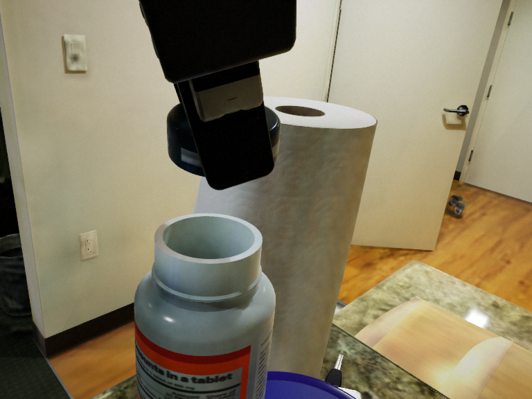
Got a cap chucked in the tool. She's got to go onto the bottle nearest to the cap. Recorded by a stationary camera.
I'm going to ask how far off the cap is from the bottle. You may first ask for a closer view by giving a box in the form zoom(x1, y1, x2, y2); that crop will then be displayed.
zoom(120, 100, 320, 300)
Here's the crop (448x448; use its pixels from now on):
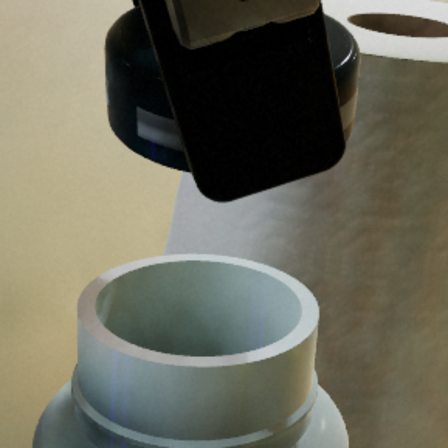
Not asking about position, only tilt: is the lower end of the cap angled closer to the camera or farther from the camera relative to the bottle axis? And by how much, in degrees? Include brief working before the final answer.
Lower end at [232, 116]
10 mm back along its center line: [234, 58]
If it were straight, that would be at [235, 54]
The difference has a component of 2.7 px closer to the camera
At about 1.45 px/mm, that's 2.7 / 1.45 = 1.9 mm
Its top leans asin(1.9 / 10) = 11° that way, so its lower end points farther from the camera
Answer: 11 deg farther
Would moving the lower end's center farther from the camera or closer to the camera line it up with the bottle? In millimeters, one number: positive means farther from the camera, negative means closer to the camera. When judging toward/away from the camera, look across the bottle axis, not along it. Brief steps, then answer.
Lower end at [232, 116], bottle at [200, 303]
Gap along the axis ≈ 24.4 mm
Pushed straight on, it lands at [224, 254]
Its miss has a component of 49.5 px farther from the camera
Scale that way ≈ 2.75 px/mm
Offset = 49.5 / 2.75 = 18.0 mm
Answer: -18.0
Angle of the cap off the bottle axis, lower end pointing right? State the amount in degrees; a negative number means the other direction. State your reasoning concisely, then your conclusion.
Lower end at [232, 116]
10 mm back along its center line: [234, 58]
If it were straight, that would be at [235, 54]
The difference has a component of 1.3 px left
At about 6.49 px/mm, that's 1.3 / 6.49 = 0.2 mm
Its top leans asin(0.2 / 10) = 1° that way, so its lower end points right
Answer: 1
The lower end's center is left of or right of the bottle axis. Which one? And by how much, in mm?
3.5 mm right
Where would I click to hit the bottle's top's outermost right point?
[319, 308]
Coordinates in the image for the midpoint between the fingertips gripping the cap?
[241, 108]
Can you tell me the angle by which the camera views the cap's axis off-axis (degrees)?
63
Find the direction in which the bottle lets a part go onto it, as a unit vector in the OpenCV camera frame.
[-0.09, 0.92, 0.38]
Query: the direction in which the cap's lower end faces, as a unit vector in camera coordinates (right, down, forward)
[-0.09, 0.83, 0.55]
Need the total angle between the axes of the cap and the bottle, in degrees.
11
